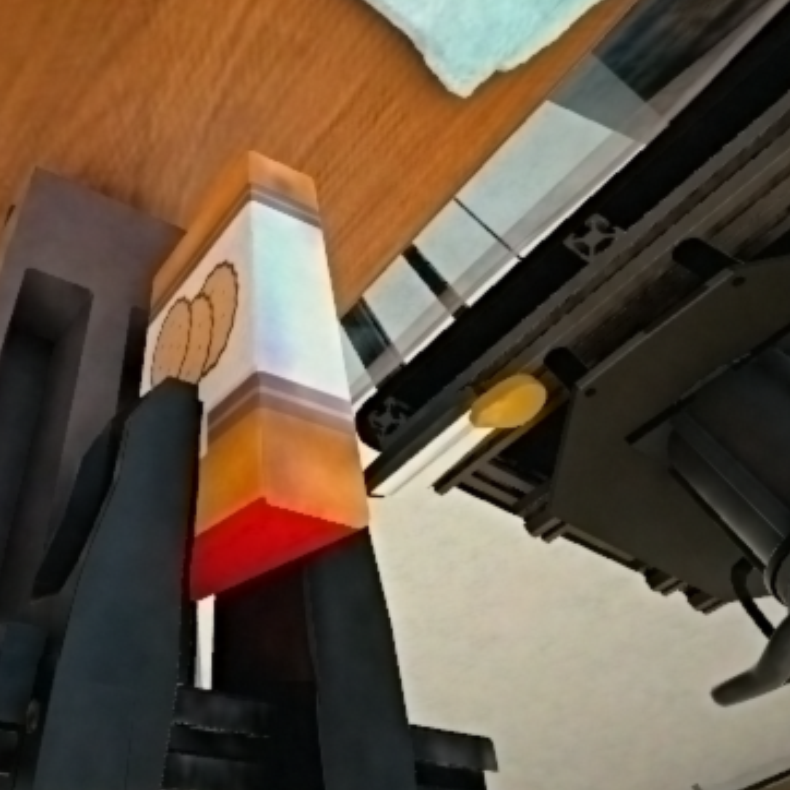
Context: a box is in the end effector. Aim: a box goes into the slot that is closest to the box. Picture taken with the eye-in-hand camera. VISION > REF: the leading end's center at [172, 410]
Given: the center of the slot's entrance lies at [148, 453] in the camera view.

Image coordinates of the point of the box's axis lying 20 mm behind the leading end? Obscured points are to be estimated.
[216, 368]
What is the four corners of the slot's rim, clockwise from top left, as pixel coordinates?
[131, 304], [191, 326], [172, 664], [81, 650]
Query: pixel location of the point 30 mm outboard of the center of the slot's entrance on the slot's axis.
[222, 403]
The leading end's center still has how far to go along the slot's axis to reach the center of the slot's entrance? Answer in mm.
6.6 mm
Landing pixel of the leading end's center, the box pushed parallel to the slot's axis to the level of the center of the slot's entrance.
[158, 420]
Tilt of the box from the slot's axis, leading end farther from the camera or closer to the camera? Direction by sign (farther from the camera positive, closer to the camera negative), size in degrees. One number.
+0.3
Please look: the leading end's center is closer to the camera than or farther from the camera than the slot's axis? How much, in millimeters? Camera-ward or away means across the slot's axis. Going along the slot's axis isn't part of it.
7.0 mm farther
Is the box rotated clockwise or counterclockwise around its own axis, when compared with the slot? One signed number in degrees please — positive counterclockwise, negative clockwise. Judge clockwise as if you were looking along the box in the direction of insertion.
-1.5
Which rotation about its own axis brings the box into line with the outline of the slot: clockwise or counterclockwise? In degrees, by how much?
1.5° counterclockwise
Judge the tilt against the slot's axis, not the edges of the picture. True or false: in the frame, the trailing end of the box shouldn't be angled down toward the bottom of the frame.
False
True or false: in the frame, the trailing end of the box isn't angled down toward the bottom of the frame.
True
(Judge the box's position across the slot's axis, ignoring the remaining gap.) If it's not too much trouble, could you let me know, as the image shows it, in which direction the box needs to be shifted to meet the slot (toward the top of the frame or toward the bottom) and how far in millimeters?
Toward the bottom of the frame, 4.6 mm
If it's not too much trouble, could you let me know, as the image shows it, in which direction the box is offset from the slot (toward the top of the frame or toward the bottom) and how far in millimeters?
Toward the top of the frame, 4.6 mm
